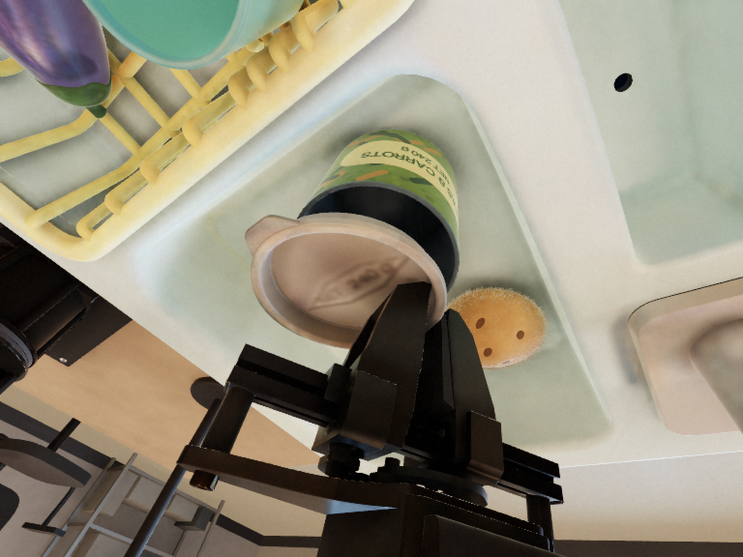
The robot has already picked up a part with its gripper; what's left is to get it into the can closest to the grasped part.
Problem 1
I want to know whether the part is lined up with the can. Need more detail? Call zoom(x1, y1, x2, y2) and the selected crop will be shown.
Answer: zoom(200, 100, 530, 430)
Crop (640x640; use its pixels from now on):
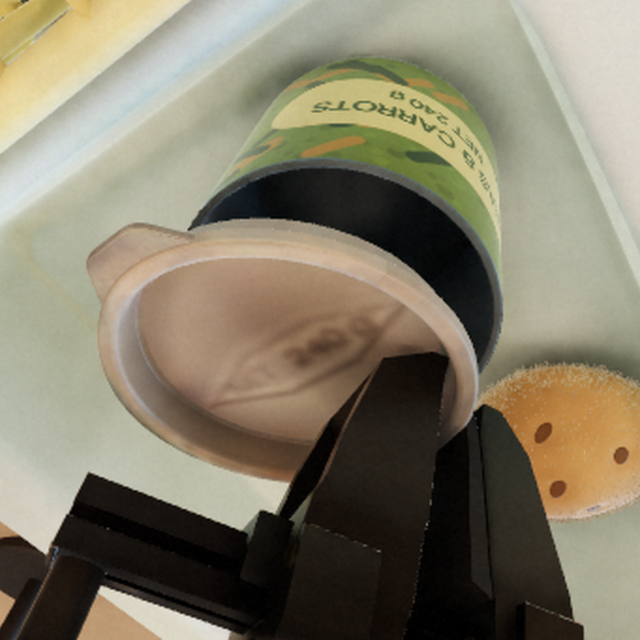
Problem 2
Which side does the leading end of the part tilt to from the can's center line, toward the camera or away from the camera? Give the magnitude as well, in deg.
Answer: Toward, 7.6°
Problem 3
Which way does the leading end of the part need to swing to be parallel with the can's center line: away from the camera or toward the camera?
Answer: Away
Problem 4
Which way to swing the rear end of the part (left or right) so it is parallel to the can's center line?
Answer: Left
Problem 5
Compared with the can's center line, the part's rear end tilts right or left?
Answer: Right
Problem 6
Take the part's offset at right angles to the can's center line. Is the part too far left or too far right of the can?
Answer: left
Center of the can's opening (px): (334, 313)
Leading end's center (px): (292, 347)
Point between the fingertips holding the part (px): (426, 410)
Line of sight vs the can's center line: 38.1°
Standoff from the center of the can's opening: 12.4 mm
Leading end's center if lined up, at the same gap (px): (322, 354)
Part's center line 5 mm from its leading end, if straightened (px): (286, 365)
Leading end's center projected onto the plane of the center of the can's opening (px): (306, 306)
